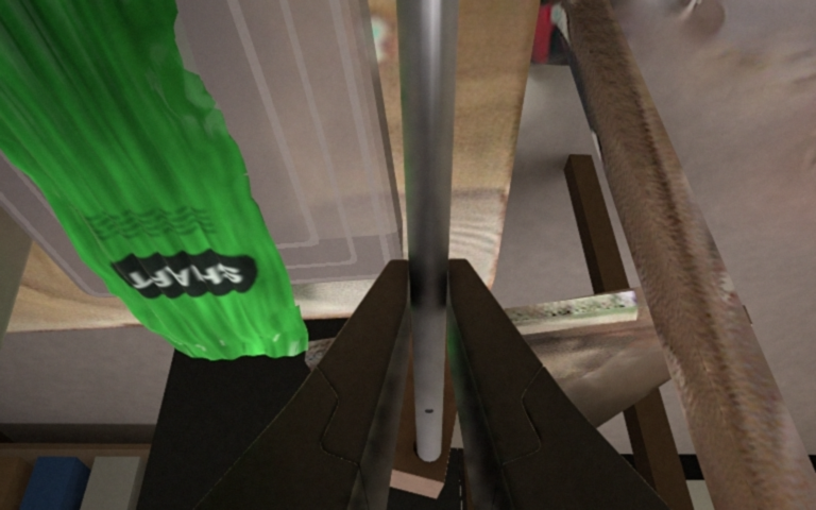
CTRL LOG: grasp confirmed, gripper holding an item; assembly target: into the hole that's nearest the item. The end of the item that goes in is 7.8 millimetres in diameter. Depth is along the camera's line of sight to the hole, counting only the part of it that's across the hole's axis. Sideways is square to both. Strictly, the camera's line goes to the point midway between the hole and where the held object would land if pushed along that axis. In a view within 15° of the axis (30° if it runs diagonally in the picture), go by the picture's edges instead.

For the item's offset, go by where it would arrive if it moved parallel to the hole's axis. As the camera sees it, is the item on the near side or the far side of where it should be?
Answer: the near side
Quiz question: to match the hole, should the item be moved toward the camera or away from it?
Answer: Away from it
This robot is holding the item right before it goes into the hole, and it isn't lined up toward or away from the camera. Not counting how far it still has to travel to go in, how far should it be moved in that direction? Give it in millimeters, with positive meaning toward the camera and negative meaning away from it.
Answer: -4 mm
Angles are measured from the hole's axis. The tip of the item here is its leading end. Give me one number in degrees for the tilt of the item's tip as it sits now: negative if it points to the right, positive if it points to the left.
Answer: -8°
